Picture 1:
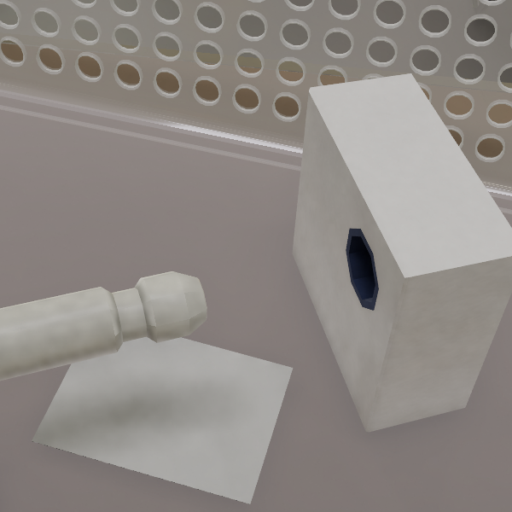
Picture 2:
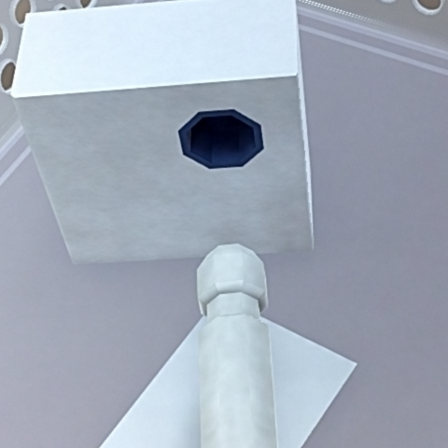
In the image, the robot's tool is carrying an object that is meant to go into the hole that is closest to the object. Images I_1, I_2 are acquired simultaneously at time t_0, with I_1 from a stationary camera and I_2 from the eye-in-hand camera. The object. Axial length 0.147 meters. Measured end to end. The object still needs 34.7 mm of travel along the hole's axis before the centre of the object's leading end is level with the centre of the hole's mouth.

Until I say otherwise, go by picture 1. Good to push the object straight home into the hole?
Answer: Not yet. Swing the object's rear end 3 degrees away from the camera, pivoting on its leading end. Shift the object 6 mm away from the camera. Then slide it straight in.
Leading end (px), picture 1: (201, 298)
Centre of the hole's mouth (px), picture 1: (361, 268)
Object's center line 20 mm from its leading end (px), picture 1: (96, 322)
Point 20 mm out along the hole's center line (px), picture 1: (269, 287)
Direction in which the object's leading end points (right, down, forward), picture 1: [0.93, -0.20, 0.31]
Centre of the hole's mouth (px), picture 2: (221, 139)
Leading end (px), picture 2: (230, 257)
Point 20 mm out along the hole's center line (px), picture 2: (219, 214)
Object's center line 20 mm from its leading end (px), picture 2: (235, 347)
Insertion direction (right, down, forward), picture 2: [0.03, -0.79, 0.61]
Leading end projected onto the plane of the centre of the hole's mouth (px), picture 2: (233, 122)
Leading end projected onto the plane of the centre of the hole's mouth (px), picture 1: (369, 264)

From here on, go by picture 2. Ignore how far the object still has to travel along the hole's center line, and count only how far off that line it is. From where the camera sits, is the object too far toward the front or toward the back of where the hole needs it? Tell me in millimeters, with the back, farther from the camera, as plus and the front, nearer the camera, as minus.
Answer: -5 mm

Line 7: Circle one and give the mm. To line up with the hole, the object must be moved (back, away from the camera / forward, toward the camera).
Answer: Back, away from the camera, 5 mm

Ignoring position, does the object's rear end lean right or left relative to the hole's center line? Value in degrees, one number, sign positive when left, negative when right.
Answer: -3

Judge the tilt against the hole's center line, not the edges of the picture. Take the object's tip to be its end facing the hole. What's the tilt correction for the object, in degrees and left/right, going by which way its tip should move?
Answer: 3° right

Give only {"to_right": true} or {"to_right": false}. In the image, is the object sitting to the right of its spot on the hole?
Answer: {"to_right": true}

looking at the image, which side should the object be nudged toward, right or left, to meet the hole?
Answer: left
